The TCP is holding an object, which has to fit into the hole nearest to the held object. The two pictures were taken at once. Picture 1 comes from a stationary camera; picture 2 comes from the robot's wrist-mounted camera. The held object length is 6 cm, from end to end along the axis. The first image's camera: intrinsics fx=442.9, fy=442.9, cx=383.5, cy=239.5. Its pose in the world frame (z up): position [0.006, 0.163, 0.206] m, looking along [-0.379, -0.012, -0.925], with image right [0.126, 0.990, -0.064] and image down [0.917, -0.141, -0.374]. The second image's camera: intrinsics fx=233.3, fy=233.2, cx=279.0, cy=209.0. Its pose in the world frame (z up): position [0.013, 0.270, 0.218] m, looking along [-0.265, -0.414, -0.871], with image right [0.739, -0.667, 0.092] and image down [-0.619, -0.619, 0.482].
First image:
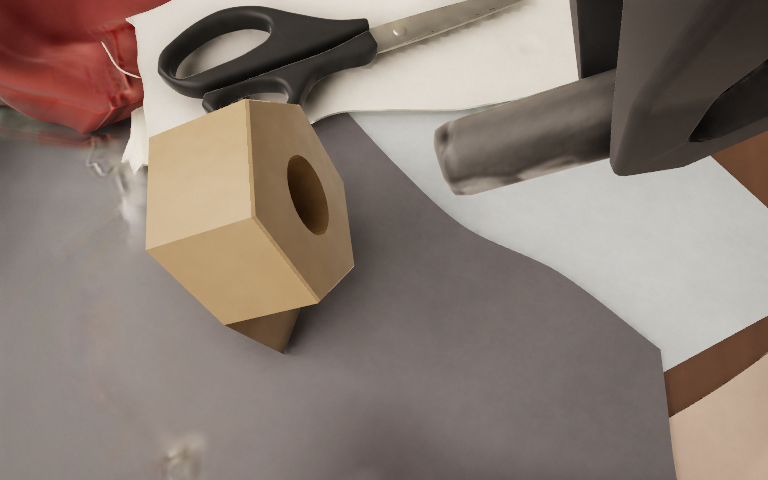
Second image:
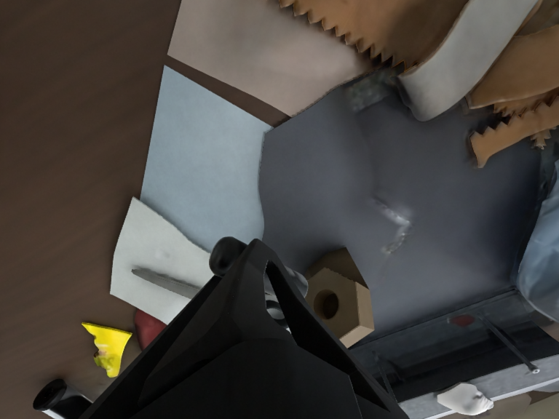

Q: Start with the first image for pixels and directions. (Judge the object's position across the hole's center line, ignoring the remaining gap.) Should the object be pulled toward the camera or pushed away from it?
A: pulled
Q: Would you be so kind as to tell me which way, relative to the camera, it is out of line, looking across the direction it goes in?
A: Away from the camera
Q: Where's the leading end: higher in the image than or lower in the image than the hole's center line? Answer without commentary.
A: lower
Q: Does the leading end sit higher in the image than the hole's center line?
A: no
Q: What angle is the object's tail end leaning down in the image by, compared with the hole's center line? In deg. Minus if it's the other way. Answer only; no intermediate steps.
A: 1
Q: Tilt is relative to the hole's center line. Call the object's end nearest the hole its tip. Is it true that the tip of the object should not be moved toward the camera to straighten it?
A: Yes
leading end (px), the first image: [438, 163]
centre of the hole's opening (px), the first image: [309, 195]
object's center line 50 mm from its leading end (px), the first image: [693, 88]
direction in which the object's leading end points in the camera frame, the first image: [-0.94, 0.25, 0.23]
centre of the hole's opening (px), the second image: [325, 303]
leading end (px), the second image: [299, 289]
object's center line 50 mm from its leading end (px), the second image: [234, 261]
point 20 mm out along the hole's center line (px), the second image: [309, 298]
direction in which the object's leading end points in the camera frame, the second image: [0.64, 0.47, 0.61]
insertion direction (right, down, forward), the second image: [0.61, 0.45, 0.65]
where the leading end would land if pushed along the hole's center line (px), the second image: [324, 299]
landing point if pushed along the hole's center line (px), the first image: [315, 201]
